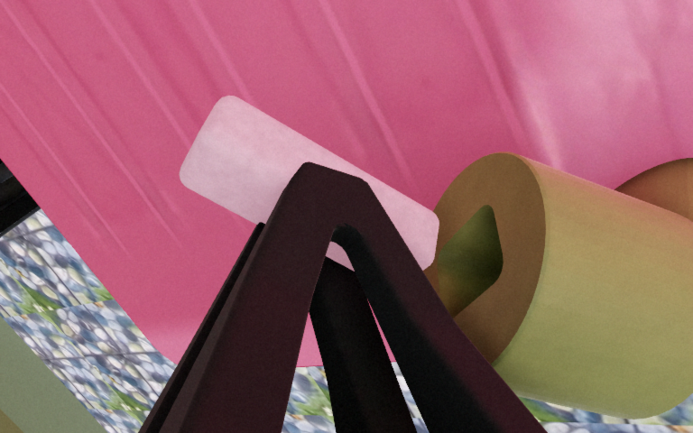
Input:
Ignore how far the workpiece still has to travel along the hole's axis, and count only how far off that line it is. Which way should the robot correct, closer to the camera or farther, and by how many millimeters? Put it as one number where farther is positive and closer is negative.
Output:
-1.7 mm
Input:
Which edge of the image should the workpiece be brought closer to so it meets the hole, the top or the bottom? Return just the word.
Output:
top
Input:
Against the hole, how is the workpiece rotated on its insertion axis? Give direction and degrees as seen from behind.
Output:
Clockwise 4°
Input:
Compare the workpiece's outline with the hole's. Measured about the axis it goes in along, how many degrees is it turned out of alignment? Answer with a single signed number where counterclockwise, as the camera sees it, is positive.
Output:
-4 degrees
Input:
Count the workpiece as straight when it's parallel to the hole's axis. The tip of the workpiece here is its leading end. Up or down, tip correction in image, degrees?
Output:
Up 12°
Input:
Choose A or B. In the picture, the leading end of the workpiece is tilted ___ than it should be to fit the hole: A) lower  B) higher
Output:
A
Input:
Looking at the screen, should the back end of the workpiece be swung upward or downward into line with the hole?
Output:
downward
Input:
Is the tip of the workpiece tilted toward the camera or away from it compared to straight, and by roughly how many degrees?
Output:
Toward the camera, 3°
